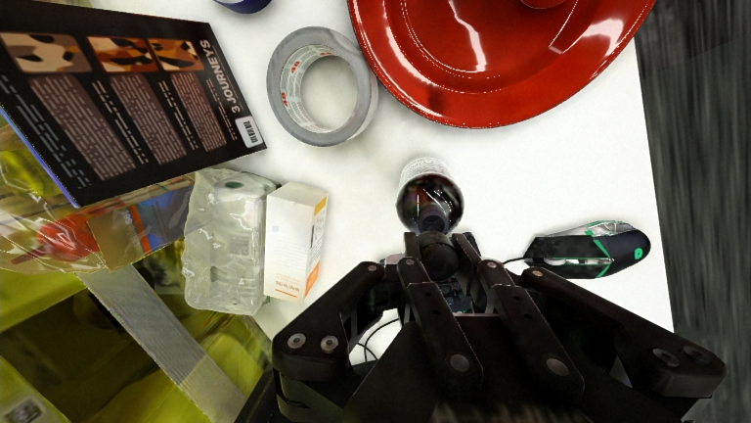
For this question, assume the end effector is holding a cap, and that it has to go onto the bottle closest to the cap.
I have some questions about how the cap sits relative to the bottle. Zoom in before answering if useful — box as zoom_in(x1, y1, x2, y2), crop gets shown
zoom_in(370, 180, 470, 280)
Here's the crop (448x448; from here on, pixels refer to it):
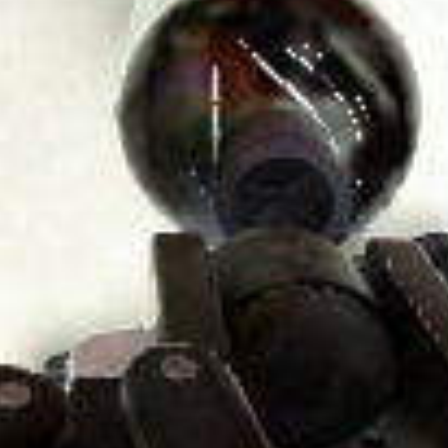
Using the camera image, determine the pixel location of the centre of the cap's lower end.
(272, 308)
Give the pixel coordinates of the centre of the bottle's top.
(282, 203)
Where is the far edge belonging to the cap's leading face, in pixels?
(286, 389)
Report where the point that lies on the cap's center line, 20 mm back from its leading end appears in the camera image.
(300, 372)
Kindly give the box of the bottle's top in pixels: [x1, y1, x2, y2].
[214, 140, 352, 263]
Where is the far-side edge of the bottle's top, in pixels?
(291, 263)
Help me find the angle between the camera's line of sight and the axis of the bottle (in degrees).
25.8 degrees
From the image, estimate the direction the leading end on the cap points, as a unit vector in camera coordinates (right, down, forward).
[0.03, -0.27, 0.96]
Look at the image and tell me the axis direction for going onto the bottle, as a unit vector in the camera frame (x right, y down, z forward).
[0.14, -0.38, 0.92]
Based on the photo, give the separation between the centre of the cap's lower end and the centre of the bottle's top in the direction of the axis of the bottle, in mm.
20.6 mm
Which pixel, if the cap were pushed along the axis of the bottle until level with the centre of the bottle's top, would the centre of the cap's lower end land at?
(264, 244)
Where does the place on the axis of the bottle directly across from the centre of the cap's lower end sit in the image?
(292, 264)
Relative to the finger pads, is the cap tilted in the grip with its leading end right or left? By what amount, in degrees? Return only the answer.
right, 0.1 degrees
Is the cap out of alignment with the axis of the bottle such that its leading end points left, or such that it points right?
left
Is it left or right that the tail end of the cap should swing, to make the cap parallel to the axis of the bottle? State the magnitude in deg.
left, 7.3 degrees
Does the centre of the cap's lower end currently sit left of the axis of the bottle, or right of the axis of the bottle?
left
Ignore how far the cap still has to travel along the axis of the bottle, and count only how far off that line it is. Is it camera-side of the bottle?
No.
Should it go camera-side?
Yes.
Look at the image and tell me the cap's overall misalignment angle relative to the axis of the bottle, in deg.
8.9 degrees
